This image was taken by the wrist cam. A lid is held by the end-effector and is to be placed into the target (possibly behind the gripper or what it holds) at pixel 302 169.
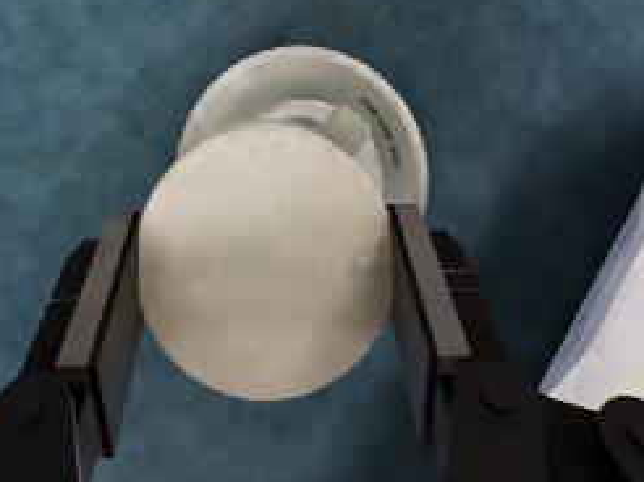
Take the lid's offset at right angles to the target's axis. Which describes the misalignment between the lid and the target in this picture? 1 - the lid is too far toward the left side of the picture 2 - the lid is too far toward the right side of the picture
1

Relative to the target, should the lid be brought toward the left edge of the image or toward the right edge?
It should be brought toward the right edge.

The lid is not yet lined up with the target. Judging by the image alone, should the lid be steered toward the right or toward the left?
Toward the right

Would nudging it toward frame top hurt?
No

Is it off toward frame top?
No

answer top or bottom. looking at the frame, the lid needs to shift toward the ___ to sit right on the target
top

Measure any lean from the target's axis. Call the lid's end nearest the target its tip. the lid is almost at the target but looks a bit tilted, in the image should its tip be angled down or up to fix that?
its tip should be angled down.
